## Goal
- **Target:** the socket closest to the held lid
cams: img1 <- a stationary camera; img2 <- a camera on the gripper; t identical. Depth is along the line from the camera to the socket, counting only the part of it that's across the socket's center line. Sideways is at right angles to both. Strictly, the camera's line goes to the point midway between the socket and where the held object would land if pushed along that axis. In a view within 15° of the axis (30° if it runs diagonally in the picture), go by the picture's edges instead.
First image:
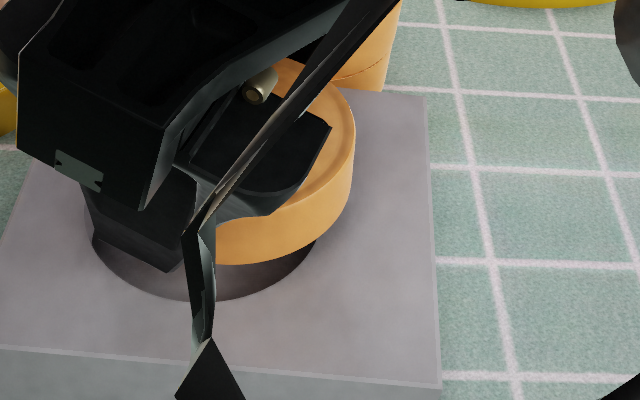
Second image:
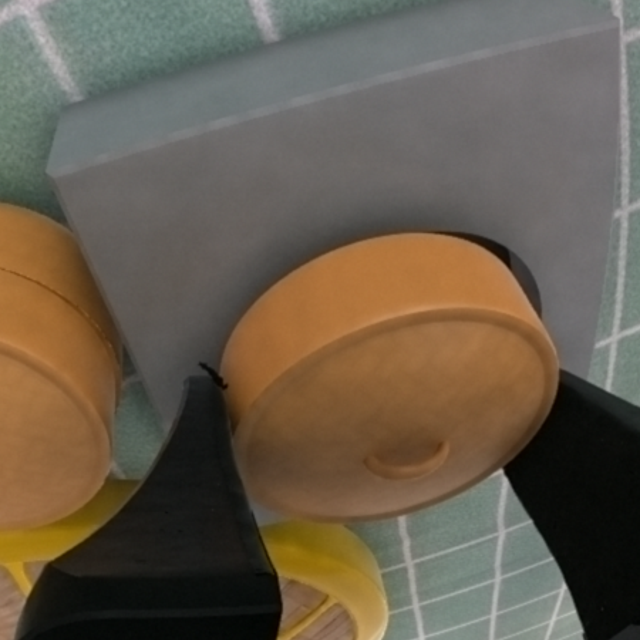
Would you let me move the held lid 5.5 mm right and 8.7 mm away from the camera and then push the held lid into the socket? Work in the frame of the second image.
Not yet. Tilt the held lid's tail end 3° towards the camera, pivoting on its leading end. Then make that move, and push it straight in.
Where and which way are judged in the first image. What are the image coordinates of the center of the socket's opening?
(205, 203)
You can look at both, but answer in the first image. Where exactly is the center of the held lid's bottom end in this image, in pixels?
(236, 173)
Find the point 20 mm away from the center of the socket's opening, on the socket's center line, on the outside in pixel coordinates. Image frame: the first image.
(204, 151)
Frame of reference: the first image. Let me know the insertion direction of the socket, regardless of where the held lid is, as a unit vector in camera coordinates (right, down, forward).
[-0.09, 0.65, 0.76]
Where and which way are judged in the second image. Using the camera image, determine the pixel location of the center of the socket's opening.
(406, 361)
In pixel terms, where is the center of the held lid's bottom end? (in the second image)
(377, 363)
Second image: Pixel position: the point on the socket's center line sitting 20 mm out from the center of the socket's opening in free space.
(436, 435)
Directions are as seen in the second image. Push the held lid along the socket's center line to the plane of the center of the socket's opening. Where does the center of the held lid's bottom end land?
(370, 345)
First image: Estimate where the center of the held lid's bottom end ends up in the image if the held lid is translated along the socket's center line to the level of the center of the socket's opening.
(236, 186)
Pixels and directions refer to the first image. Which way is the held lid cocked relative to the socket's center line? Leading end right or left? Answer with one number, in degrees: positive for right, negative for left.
3
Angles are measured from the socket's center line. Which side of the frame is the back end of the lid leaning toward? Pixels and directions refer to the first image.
Left
